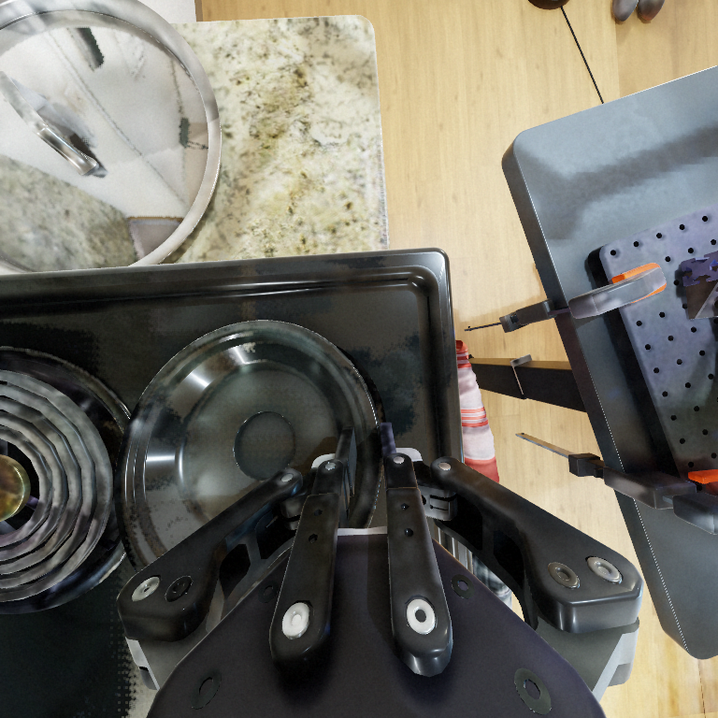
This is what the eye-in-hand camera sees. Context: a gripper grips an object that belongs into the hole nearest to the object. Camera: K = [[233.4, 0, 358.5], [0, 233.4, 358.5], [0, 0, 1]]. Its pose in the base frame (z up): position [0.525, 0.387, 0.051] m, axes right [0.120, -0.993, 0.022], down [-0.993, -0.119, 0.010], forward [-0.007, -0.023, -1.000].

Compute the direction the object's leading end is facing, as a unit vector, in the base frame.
[-0.28, -0.15, -0.95]
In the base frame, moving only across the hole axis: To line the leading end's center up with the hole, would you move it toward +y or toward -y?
-y
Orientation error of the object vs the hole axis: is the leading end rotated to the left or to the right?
right
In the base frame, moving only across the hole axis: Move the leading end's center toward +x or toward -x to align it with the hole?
+x
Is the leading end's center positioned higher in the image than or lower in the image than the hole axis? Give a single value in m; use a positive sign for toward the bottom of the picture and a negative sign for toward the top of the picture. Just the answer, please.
0.0059
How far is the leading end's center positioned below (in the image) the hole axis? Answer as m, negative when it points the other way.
0.0059
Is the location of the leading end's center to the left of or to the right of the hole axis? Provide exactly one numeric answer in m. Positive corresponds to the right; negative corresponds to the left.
-0.0139
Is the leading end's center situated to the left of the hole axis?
yes
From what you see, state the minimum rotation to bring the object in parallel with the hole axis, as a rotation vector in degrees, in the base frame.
[9, -16, 0]
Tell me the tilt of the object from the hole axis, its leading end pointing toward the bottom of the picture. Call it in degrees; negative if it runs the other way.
17
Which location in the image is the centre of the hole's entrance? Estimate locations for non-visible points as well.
x=290, y=429
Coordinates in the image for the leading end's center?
x=267, y=444
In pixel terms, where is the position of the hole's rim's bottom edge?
x=290, y=525
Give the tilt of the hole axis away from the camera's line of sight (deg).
22°
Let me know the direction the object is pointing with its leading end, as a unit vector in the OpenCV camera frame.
[0.09, 0.29, 0.95]
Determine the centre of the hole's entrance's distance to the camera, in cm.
22.4 cm
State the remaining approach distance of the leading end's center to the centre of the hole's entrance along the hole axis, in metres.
0.0175 m
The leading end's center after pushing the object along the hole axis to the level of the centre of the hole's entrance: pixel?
x=274, y=436
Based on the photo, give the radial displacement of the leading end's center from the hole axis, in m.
0.0151 m
